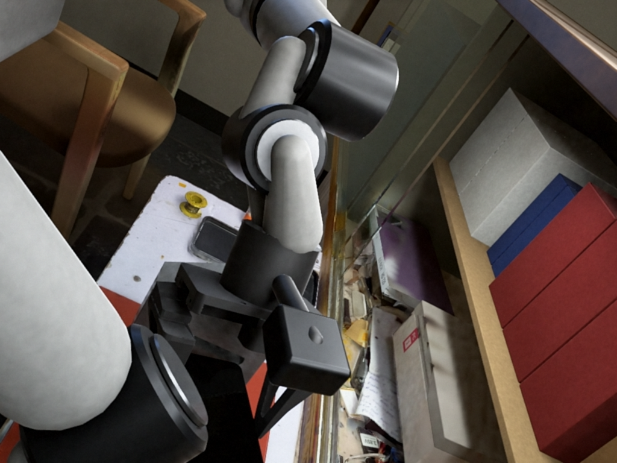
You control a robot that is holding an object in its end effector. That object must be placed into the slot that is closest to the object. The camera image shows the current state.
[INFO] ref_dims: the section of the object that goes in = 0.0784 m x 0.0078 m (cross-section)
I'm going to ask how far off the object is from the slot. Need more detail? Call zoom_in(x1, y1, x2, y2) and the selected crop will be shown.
zoom_in(80, 243, 300, 463)
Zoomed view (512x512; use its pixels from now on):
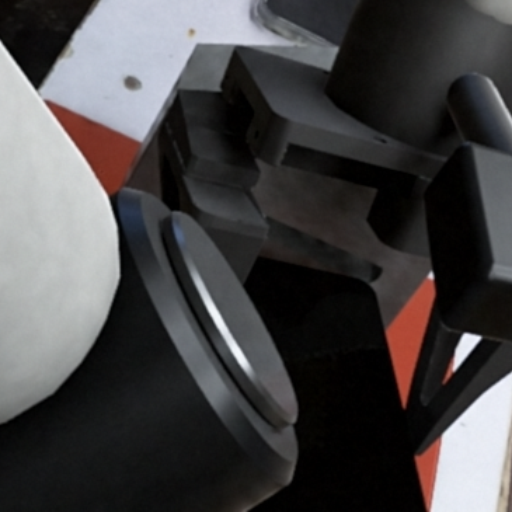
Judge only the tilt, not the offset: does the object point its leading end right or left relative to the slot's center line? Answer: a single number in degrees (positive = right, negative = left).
-17
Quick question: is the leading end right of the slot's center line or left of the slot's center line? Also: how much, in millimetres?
0 mm
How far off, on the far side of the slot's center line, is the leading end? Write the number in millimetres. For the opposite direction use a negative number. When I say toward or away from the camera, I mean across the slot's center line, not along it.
-2
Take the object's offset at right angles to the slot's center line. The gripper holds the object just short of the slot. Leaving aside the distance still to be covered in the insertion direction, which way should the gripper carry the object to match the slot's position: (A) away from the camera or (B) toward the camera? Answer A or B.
A
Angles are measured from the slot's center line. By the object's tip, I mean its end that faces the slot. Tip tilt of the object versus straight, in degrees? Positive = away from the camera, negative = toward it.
+6°
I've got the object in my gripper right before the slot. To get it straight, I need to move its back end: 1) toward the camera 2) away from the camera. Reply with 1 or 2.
2
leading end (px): (270, 264)
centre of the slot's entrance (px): (278, 232)
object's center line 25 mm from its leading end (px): (277, 316)
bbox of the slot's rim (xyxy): [168, 176, 385, 285]
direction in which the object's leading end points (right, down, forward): [-0.26, -0.51, 0.82]
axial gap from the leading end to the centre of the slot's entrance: 18 mm
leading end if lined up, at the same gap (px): (268, 268)
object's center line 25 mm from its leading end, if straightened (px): (253, 319)
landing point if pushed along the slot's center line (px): (280, 228)
